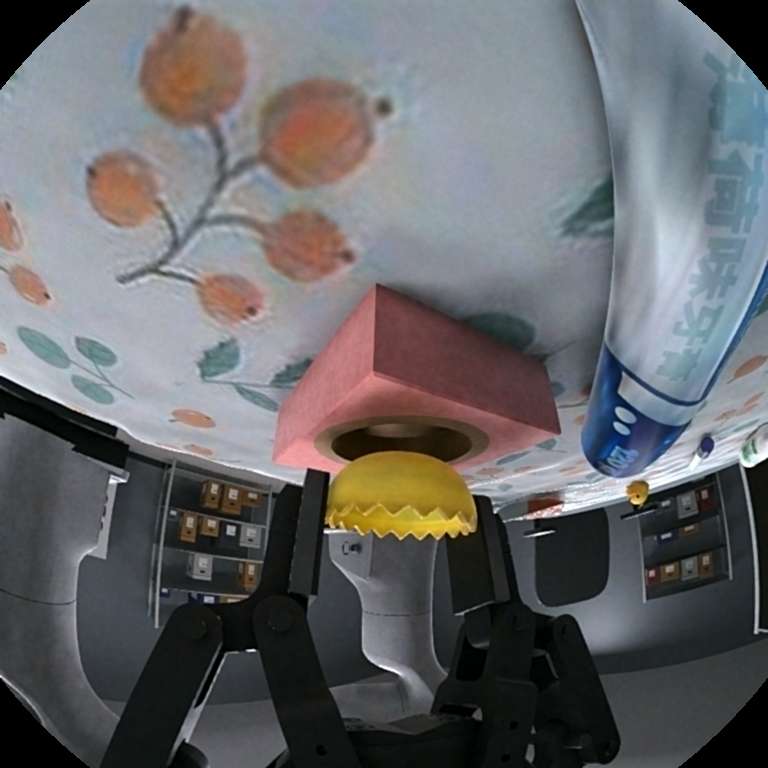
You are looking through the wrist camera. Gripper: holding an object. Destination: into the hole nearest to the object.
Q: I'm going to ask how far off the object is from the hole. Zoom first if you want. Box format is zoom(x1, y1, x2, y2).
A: zoom(260, 320, 520, 580)
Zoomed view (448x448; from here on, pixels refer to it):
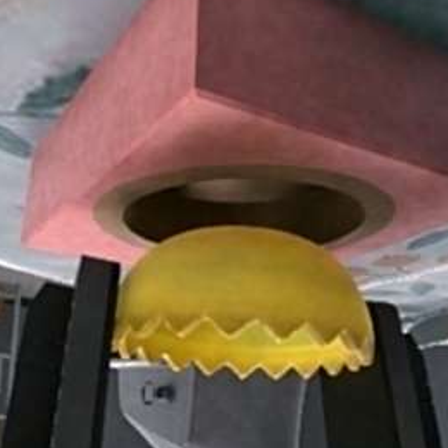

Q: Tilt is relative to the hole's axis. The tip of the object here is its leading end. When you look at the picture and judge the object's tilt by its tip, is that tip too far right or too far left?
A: The tip is too far right.

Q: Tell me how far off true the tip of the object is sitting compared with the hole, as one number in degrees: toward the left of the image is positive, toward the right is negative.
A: -4°

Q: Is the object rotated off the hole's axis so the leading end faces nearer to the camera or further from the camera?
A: further

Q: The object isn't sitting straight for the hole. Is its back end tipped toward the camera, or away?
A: Toward
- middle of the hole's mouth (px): (244, 224)
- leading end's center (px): (244, 248)
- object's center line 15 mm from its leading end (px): (239, 326)
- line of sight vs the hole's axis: 72°
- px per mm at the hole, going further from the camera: 1.6
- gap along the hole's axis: 0.0048 m
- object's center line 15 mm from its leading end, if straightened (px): (245, 327)
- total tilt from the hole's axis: 6°
